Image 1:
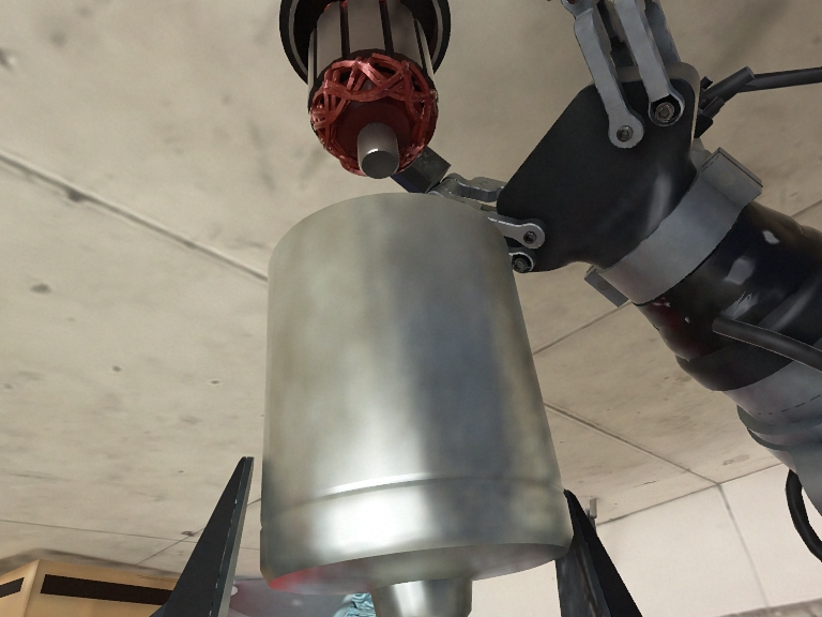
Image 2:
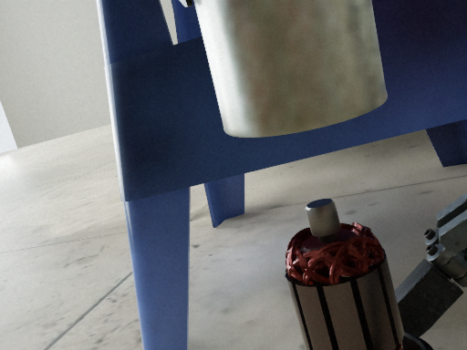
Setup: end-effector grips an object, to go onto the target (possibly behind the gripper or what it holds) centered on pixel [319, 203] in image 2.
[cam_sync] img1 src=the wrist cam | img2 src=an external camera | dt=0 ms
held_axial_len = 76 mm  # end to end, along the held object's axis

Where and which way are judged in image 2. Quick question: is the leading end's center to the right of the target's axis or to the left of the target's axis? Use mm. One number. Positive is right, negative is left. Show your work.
Leading end at (303, 112), target at (319, 203)
Gap along the axis ≈ 35.7 mm
Pushed straight on, it lands at (327, 204)
Its miss has a component of 7.2 px right
Scale that way ≈ 2.67 px/mm
Offset = 7.2 / 2.67 = 2.7 mm
So: 2.7

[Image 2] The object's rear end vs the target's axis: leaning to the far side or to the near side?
near side

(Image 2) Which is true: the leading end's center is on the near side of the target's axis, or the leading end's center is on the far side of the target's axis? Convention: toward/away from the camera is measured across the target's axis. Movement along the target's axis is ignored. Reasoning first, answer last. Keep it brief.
Image 2: leading end at (303, 112), target at (319, 203)
Image 1: leading end at (390, 274), target at (379, 165)
Let g be the gap along the axis, d the offset away from image 2's camera, and s the offset to the right in image 2
s ≈ 2.7 mm
In image 2 it looks 33.1 mm out along the axis: 0.96 g + 0.28 d = 33.1
In image 1 it looks 26.5 mm out along the axis: 0.63 g - 0.66 d + 0.41 s = 26.5
Solving: g = 35.7 mm, d = -4.4 mm
So: near side
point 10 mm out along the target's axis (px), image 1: (381, 189)
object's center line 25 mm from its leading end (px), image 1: (399, 365)
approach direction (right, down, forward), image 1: [-0.10, -0.80, 0.59]
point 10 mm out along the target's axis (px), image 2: (312, 178)
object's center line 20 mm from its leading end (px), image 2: (292, 57)
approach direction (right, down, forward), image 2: [0.27, 0.94, 0.20]
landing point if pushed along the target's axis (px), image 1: (380, 179)
